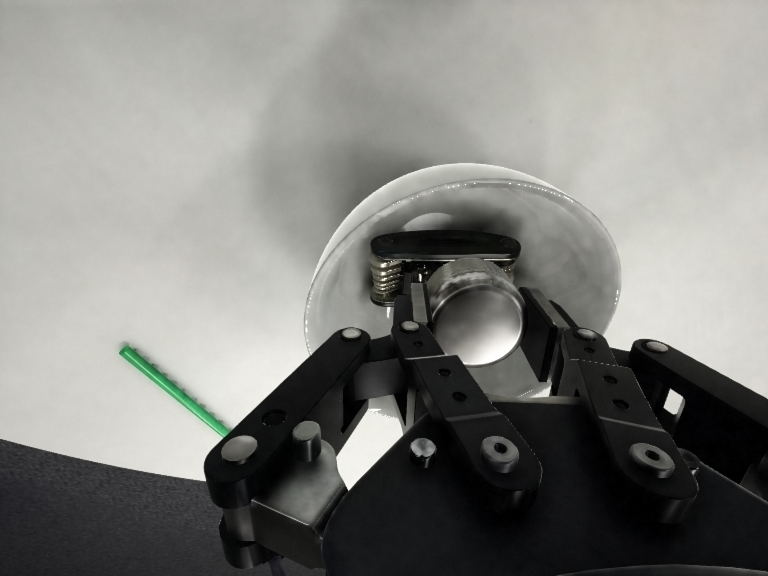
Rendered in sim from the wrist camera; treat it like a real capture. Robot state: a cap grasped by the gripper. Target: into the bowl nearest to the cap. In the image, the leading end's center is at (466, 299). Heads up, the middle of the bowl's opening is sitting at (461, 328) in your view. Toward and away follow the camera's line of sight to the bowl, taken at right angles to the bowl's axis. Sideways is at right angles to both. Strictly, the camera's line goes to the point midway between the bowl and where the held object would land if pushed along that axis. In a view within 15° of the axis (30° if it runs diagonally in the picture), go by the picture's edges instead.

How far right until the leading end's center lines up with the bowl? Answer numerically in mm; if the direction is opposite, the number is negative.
-6.7
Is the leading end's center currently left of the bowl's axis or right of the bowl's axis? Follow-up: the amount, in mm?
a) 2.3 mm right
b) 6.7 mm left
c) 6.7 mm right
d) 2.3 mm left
c
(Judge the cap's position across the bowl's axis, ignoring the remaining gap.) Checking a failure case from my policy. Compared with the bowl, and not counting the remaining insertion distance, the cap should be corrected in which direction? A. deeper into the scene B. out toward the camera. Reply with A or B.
A
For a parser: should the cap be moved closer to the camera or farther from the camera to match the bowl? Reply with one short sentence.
It should be moved farther from the camera.
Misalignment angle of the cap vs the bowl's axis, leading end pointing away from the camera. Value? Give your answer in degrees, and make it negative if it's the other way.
+15.8
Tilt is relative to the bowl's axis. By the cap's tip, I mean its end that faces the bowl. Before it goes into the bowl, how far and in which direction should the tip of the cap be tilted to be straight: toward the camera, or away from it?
15.8° toward the camera
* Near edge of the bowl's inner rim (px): (412, 201)
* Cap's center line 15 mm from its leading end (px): (472, 314)
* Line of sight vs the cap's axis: 26.4°
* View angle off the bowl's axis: 46.1°
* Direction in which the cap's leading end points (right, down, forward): [0.03, -0.39, 0.92]
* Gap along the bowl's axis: 7.2 mm
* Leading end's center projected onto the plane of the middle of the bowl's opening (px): (462, 289)
